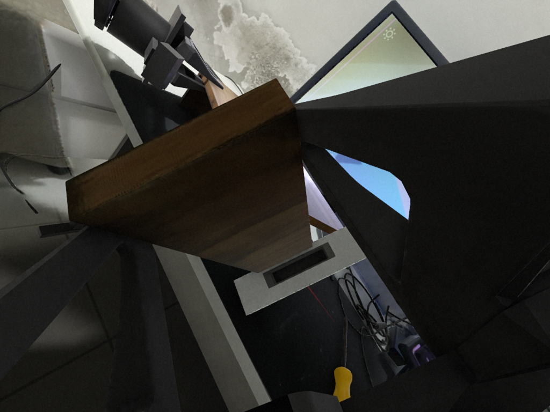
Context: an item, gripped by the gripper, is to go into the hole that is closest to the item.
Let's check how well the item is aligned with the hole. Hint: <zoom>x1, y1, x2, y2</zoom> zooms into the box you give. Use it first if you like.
<zoom>180, 60, 410, 290</zoom>
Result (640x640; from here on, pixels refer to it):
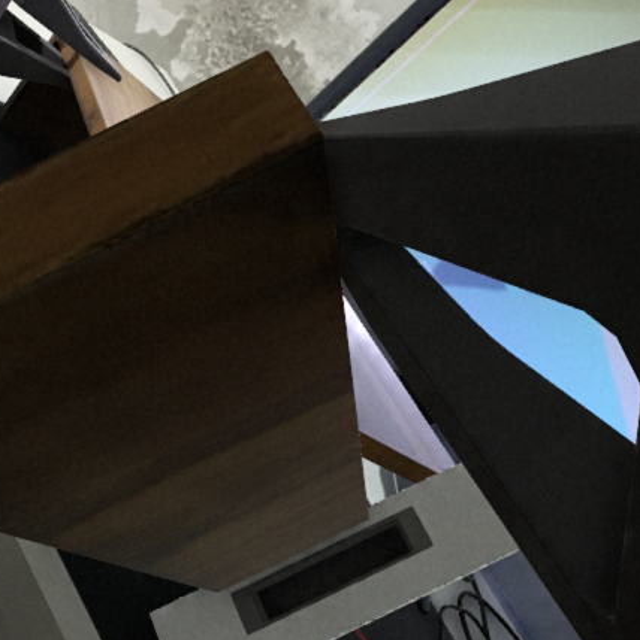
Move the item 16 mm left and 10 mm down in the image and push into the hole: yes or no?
No. That move goes the wrong way. Move the item 16 mm right and 10 mm down in the image. Then guide it straight in.
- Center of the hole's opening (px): (330, 569)
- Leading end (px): (286, 541)
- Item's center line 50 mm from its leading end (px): (264, 519)
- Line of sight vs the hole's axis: 6 degrees
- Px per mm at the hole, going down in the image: 2.6
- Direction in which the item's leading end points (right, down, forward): [0.17, 0.33, 0.93]
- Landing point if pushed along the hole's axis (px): (290, 545)
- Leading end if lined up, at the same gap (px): (328, 566)
